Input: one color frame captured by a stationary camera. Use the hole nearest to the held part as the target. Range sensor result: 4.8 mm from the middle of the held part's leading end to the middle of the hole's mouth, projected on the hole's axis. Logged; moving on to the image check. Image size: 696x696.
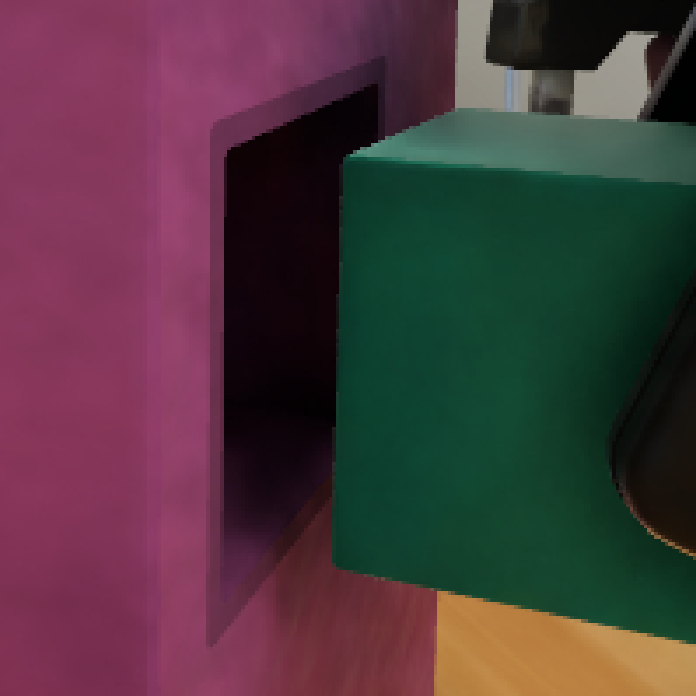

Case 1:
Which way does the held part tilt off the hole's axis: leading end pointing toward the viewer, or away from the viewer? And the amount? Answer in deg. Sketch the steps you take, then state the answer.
If it were straight, the held part would be seen about 74° from end-on
It's seen about 73° from end-on
Its back end leans 74 - 73 = 1° toward the viewer, so its leading end points away from the viewer
Final answer: 1° away
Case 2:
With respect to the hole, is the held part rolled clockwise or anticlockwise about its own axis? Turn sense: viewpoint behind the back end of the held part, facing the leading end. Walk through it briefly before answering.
Across its leading end, its midline runs from (393, 489) to (405, 127)
Matched to the hole, that would run from (396, 485) to (402, 128)
So it's rolled about 3° clockwise
Final answer: clockwise
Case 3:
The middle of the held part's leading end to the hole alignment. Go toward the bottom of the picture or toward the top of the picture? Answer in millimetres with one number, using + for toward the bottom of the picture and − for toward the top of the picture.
1.0
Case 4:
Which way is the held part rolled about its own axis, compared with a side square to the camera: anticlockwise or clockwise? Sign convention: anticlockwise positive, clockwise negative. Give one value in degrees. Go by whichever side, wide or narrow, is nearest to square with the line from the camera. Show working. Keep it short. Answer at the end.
Across its leading end, its midline runs from (393, 489) to (405, 127)
Square to the camera, that would run from (376, 502) to (421, 128)
So it's rolled about 17° anticlockwise
Final answer: 17
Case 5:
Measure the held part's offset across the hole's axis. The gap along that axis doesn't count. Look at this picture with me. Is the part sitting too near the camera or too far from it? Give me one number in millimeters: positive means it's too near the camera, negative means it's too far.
-7.2 mm
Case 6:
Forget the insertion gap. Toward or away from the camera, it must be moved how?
Toward the camera
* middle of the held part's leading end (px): (399, 310)
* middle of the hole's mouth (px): (309, 311)
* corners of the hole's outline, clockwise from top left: (224, 150), (378, 81), (369, 425), (221, 607)
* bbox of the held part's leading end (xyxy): [328, 106, 455, 571]
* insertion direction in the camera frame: [-0.94, -0.07, 0.34]
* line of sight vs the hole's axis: 70°
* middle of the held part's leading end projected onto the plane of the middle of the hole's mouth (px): (341, 302)
